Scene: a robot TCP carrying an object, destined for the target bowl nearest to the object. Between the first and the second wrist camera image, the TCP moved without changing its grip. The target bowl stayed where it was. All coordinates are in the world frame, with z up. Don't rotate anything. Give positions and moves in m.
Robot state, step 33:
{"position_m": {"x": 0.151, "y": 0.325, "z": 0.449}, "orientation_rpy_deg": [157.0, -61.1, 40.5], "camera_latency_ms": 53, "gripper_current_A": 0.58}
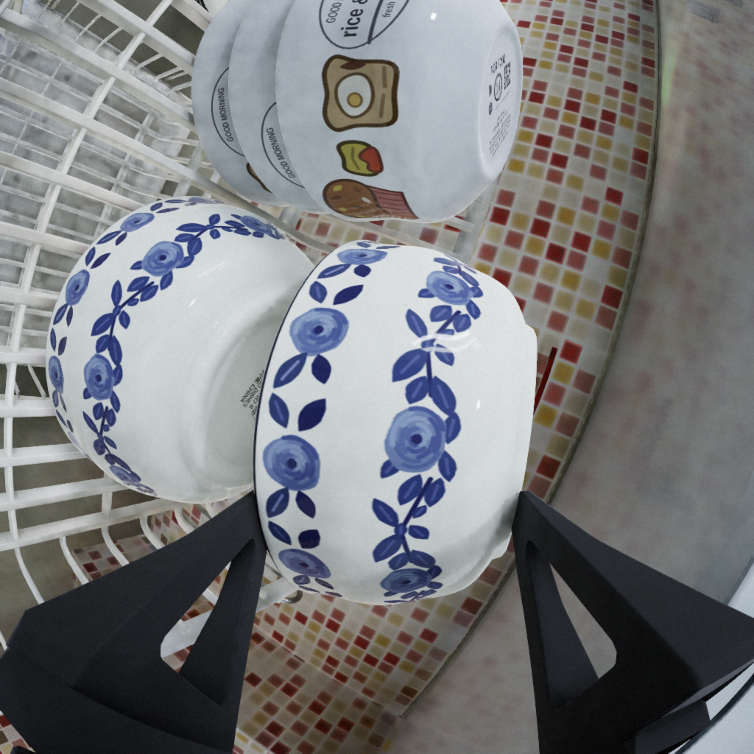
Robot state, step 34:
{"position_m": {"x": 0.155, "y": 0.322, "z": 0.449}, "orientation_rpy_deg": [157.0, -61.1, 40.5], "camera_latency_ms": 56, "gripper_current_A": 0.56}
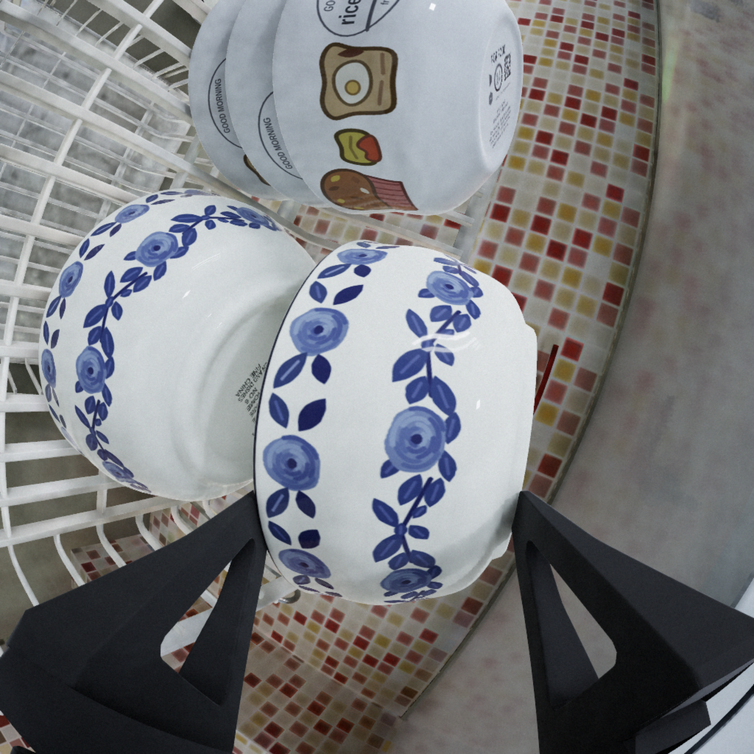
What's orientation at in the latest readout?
[157.0, -61.1, 40.5]

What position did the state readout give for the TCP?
{"x": 0.155, "y": 0.322, "z": 0.449}

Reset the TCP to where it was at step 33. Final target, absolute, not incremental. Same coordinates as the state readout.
{"x": 0.151, "y": 0.325, "z": 0.449}

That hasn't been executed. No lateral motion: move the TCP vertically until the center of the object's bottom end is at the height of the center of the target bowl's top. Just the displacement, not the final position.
{"x": 0.000, "y": 0.000, "z": -0.033}
